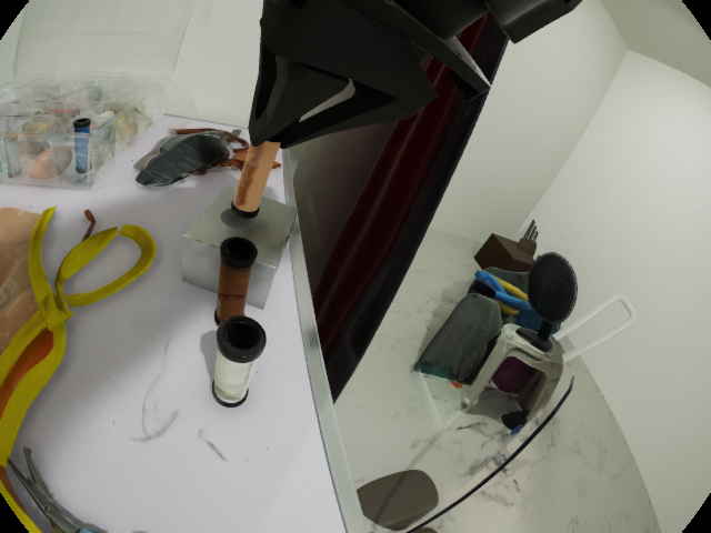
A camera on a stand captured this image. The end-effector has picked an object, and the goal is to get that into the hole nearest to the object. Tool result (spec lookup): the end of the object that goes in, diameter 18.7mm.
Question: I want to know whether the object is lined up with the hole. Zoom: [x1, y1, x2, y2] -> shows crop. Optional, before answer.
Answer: [180, 110, 310, 240]
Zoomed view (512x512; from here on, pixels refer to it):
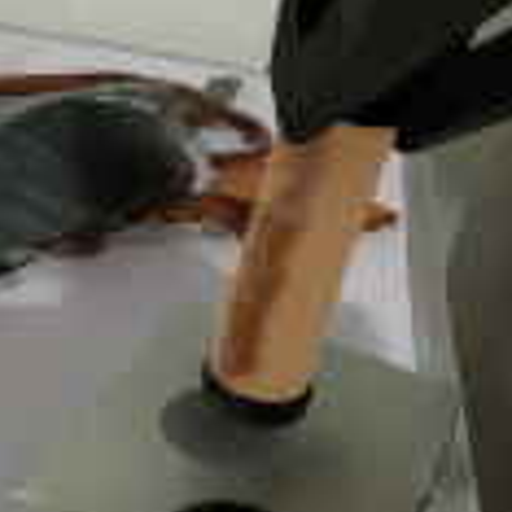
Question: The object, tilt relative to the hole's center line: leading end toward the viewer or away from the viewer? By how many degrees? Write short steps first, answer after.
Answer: If it were straight, the object would be seen about 58° from end-on
It's seen about 59° from end-on
Its rear end leans 59 - 58 = 1° away from the viewer, so its leading end points toward the viewer
=> toward, 1°
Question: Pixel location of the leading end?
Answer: (252, 399)
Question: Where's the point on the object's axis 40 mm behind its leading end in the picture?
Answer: (314, 170)
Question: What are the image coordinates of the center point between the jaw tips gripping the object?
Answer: (340, 112)
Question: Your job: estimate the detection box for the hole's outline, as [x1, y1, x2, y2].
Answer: [159, 387, 296, 469]
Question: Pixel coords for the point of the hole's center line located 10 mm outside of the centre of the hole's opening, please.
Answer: (239, 375)
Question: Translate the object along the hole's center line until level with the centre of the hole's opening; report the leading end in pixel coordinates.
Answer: (247, 423)
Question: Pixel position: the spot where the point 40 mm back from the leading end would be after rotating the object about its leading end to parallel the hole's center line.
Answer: (309, 172)
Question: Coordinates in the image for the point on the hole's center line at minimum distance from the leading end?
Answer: (233, 402)
